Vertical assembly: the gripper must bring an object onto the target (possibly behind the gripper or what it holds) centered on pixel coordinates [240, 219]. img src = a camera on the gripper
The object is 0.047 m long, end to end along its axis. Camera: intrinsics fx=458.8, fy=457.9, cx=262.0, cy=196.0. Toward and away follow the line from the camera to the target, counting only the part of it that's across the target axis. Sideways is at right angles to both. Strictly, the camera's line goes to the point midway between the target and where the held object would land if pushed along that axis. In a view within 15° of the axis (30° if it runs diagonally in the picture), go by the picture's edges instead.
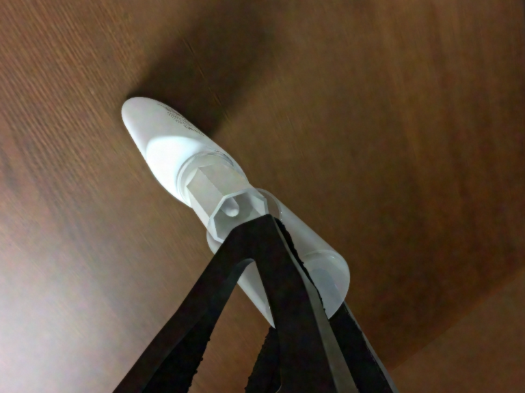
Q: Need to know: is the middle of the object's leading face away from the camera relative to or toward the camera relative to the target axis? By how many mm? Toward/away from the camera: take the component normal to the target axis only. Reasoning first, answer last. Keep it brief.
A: Leading end at (245, 225), target at (240, 219)
Gap along the axis ≈ 8.0 mm
Pushed straight on, it lands at (237, 217)
Its miss has a component of 3.2 px toward the camera
Scale that way ≈ 2.12 px/mm
Offset = 3.2 / 2.12 = 1.5 mm
So: 1.5 mm toward

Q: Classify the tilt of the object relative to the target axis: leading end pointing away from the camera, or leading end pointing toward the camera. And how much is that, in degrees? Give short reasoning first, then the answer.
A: If it were straight, the object would be seen about 34° from end-on
It's seen about 38° from end-on
Its rear end leans 38 - 34 = 4° away from the camera, so its leading end points toward the camera
So: 4° toward

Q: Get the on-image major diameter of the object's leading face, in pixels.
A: 83

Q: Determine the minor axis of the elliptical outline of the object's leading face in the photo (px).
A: 65

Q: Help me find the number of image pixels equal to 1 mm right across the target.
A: 2.5

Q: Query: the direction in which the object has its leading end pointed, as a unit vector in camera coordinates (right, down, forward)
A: [-0.46, -0.40, 0.80]
